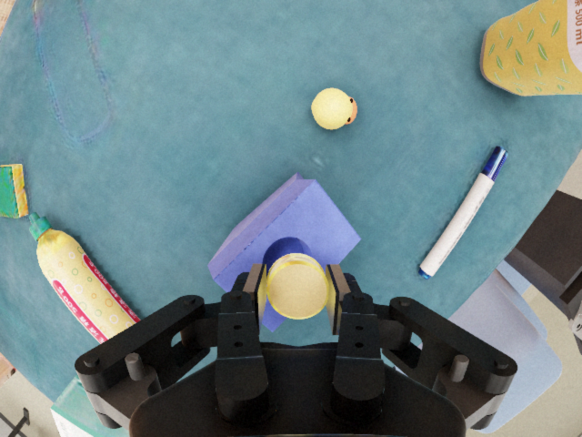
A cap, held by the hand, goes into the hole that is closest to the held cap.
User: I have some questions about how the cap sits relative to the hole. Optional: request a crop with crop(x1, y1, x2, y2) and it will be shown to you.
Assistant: crop(220, 210, 350, 340)
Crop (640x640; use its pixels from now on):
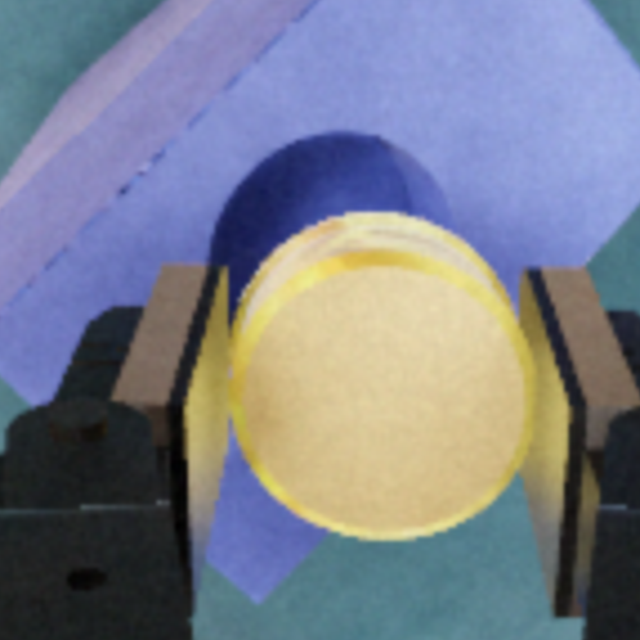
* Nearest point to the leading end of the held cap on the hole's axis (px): (411, 313)
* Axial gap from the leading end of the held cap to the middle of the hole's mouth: 24.7 mm
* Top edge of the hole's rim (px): (335, 129)
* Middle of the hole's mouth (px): (335, 261)
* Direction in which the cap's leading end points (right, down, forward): [0.00, -0.01, 1.00]
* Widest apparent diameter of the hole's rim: 262 px
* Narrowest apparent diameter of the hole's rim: 237 px

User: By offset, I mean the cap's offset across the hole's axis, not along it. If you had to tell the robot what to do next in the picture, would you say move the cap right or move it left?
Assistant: I'd say move it right.
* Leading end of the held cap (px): (375, 352)

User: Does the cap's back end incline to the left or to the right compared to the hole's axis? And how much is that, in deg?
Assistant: Left, 21°

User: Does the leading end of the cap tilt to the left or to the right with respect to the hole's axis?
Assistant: Right
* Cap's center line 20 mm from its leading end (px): (379, 395)
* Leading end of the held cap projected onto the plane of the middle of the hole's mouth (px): (303, 295)

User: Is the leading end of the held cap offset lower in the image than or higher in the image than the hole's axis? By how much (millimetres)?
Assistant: Lower, 4.1 mm

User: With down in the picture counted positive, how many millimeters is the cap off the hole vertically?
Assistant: 4.1 mm

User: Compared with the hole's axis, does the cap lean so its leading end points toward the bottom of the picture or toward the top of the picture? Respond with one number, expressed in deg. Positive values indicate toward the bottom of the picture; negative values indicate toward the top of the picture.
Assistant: +6

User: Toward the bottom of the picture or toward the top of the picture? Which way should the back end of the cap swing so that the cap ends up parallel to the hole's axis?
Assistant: Down
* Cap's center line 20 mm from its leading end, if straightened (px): (448, 409)
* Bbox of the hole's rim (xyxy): [207, 131, 455, 385]
